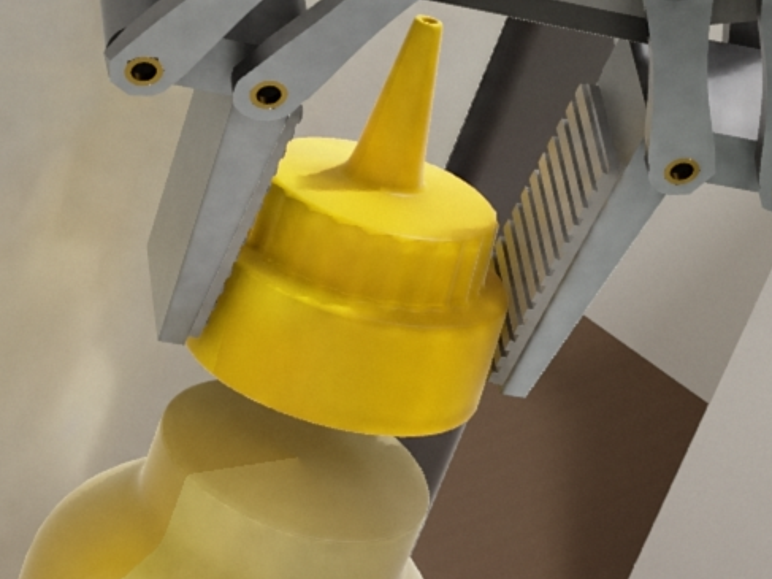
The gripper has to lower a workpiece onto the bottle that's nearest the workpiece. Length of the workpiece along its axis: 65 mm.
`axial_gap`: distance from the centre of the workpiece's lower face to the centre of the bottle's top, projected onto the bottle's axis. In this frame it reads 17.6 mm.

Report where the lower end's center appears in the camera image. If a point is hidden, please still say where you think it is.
[329, 364]
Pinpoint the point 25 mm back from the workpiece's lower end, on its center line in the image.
[366, 234]
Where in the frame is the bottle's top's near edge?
[270, 527]
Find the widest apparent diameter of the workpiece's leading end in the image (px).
307
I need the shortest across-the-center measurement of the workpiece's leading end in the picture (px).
119
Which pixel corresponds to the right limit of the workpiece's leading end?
[477, 408]
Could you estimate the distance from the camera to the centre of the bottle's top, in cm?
59.7 cm
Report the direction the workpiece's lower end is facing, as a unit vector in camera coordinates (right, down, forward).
[-0.28, 0.88, 0.39]
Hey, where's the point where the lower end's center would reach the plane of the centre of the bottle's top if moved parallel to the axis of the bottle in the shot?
[298, 445]
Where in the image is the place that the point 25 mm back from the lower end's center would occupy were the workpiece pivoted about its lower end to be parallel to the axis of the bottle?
[376, 244]
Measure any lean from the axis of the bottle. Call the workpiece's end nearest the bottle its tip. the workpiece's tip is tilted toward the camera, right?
yes
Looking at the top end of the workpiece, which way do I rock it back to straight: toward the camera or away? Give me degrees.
Toward the camera, 6°
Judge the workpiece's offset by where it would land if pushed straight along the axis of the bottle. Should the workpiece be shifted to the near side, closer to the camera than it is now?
Yes
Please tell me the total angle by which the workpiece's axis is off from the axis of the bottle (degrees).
8
